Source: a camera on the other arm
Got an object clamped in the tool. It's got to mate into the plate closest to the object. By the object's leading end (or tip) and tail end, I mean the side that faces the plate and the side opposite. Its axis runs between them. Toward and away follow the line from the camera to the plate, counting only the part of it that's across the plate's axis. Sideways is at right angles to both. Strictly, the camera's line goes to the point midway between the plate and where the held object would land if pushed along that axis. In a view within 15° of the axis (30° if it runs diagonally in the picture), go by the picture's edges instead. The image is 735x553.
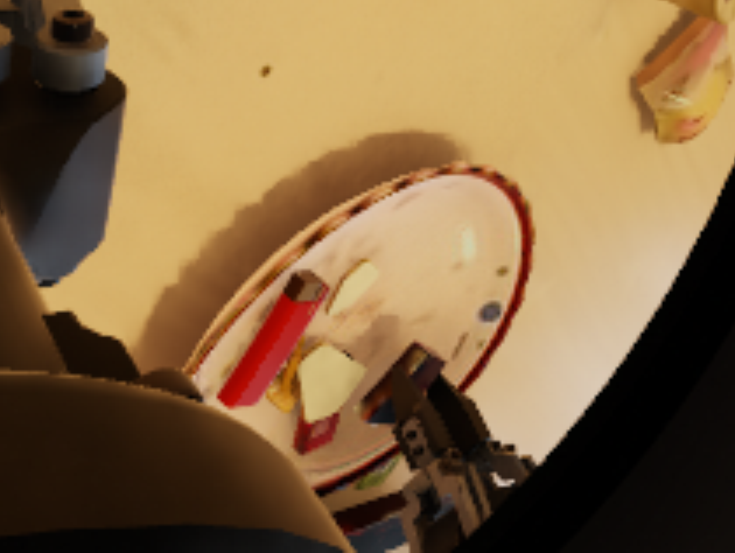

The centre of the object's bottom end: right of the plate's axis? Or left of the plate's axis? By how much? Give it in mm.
right, 6.4 mm
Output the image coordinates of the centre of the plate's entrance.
[364, 361]
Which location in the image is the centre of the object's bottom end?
[396, 379]
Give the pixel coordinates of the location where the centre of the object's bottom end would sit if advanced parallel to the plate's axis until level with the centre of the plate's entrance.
[391, 373]
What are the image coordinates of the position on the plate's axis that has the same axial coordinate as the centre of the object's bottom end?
[368, 366]
